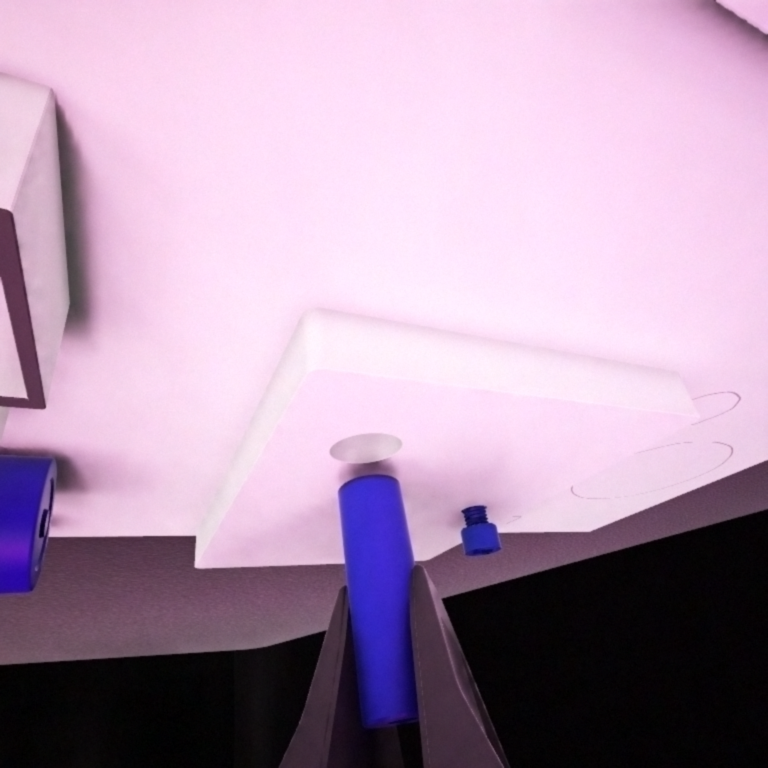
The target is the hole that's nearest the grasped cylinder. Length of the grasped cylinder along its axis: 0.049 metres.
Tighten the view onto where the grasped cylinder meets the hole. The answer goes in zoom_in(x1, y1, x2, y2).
zoom_in(190, 408, 550, 768)
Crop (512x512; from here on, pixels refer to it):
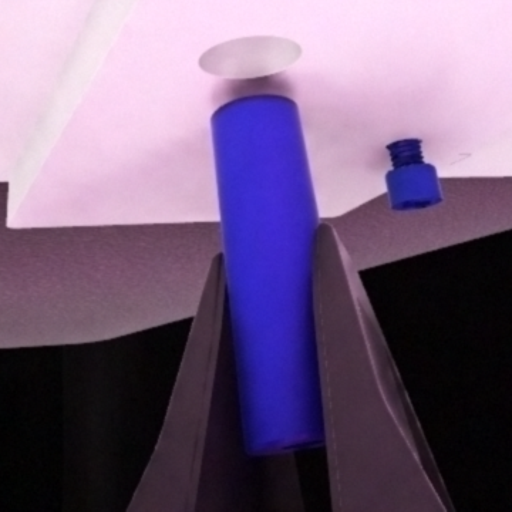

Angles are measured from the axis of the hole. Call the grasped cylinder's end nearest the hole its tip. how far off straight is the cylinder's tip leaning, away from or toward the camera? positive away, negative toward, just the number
+8°

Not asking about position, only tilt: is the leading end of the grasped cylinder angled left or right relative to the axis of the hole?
Left

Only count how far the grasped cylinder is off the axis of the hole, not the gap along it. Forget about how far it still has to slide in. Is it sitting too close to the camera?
No

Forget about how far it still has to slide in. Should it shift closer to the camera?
Yes

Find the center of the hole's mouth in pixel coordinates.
(250, 59)

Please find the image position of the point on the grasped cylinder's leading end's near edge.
(251, 92)

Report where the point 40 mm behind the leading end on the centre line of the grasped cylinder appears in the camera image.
(292, 369)

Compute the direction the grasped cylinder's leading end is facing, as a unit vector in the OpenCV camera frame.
[-0.15, -0.78, 0.61]

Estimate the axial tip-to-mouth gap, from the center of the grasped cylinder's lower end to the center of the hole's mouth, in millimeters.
6.3 mm

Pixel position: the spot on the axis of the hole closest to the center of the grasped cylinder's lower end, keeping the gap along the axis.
(254, 94)

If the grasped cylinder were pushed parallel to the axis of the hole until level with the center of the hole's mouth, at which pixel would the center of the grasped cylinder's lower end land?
(250, 79)

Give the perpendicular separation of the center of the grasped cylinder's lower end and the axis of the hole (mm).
9.4 mm
